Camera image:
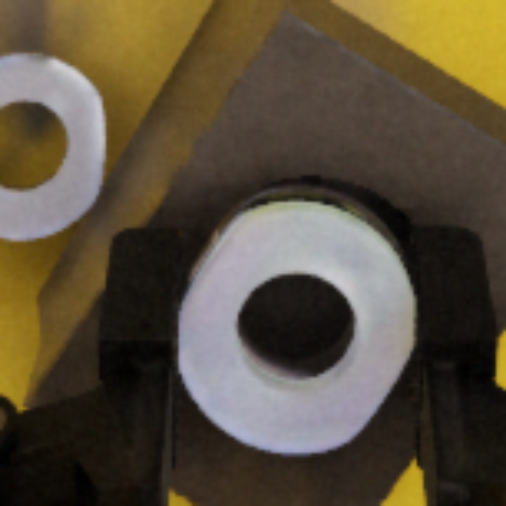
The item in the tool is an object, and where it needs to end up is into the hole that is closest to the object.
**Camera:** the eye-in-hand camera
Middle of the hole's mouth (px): [311, 295]
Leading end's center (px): [295, 299]
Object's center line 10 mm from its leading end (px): [296, 334]
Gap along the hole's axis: 0.86 cm
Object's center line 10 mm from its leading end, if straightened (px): [296, 344]
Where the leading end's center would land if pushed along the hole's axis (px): [294, 264]
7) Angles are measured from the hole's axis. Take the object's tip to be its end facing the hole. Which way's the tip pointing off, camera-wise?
Away from the camera.
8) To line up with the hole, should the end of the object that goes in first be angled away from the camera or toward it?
toward
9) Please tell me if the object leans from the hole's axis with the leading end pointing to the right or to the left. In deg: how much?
Left, 0.4°
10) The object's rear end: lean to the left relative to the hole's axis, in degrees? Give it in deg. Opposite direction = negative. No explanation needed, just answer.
-0.4
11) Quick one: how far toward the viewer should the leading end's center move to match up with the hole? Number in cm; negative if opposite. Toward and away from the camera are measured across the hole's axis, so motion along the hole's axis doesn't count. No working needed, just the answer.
-0.40
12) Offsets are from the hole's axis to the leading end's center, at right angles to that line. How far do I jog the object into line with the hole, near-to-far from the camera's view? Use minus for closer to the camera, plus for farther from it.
+4.0 mm
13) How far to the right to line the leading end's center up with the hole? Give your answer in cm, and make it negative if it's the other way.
0.20
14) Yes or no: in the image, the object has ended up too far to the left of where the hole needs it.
Yes
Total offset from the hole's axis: 0.45 cm
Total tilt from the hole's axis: 6.8°
